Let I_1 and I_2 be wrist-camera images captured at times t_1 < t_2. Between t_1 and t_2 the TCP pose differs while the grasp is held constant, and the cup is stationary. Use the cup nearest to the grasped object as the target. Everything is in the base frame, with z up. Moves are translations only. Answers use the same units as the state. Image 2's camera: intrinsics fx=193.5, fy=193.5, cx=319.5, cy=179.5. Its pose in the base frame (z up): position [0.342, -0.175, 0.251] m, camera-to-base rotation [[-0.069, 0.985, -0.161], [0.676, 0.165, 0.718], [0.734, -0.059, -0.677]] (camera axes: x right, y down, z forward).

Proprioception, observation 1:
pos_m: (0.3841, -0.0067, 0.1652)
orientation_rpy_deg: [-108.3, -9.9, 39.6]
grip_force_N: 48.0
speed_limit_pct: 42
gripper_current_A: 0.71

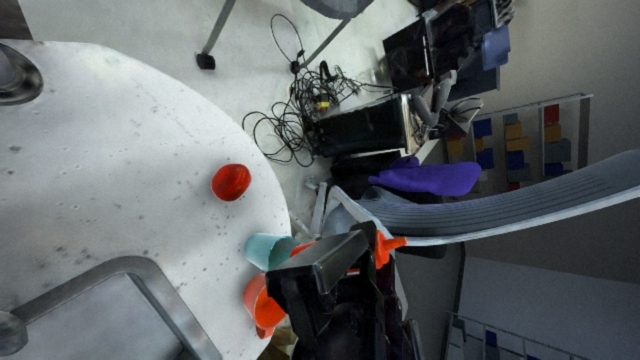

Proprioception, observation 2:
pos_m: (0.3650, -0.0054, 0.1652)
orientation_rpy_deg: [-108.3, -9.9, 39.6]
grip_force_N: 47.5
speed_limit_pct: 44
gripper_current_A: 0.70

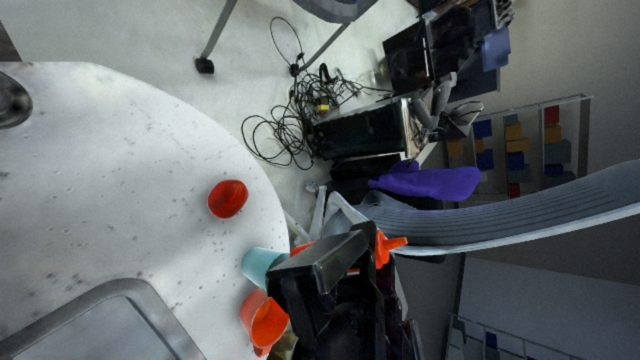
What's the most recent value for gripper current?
0.70 A
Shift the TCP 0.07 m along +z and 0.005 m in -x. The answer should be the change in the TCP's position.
(-0.0050, 0.0000, 0.0700)
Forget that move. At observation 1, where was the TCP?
(0.3841, -0.0067, 0.1652)
